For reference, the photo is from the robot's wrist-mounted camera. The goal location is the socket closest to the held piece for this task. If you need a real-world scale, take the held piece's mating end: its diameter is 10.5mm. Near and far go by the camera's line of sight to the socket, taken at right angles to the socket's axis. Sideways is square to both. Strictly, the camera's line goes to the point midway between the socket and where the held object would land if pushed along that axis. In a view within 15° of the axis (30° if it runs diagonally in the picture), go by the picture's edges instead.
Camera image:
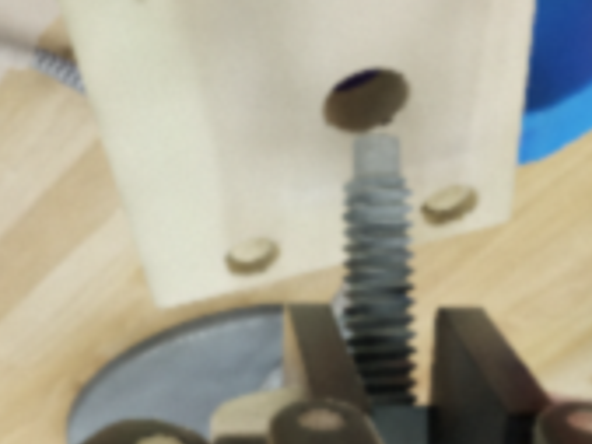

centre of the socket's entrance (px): [366, 102]
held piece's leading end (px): [375, 138]
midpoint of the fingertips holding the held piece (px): [378, 366]
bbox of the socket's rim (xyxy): [324, 69, 408, 132]
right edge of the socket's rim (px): [407, 84]
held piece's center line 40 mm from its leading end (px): [381, 395]
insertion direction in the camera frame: [-0.19, -0.75, 0.63]
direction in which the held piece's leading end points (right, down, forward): [0.01, -0.99, 0.17]
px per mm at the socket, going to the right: 6.3
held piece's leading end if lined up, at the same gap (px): [381, 137]
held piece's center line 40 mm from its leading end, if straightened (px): [464, 347]
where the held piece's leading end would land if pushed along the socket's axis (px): [360, 102]
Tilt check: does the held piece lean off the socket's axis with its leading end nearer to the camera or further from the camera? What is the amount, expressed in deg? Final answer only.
nearer, 25°
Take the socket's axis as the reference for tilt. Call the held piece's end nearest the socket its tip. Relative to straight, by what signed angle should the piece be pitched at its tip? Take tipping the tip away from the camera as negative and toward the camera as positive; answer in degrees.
-25°
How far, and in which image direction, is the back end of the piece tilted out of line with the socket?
21° to the left
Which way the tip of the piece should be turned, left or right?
It should be turned to the left.
